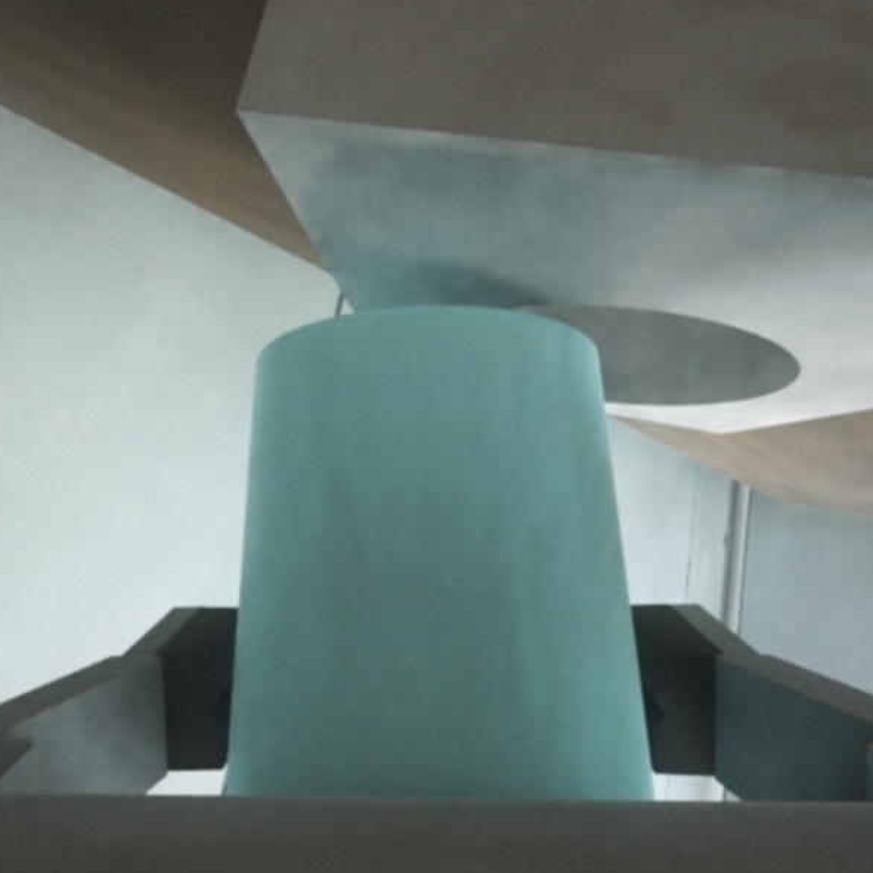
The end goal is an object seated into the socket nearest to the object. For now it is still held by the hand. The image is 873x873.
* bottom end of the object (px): (424, 376)
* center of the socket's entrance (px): (593, 368)
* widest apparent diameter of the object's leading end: 342 px
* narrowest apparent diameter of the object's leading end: 107 px
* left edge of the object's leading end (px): (273, 386)
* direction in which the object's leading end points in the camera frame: [-0.02, -0.97, 0.25]
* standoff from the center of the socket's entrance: 9.1 mm
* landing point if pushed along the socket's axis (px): (433, 332)
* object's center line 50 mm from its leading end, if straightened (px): (371, 642)
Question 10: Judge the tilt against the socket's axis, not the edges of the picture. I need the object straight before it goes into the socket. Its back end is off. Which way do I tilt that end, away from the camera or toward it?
Away from the camera.
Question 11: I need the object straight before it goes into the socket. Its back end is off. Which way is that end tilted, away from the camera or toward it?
Toward the camera.
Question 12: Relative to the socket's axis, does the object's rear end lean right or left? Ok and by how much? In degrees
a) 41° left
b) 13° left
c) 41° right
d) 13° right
d
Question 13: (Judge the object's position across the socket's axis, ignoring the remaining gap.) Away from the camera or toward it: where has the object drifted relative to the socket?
Toward it
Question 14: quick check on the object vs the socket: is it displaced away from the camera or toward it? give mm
toward the camera, 8.9 mm
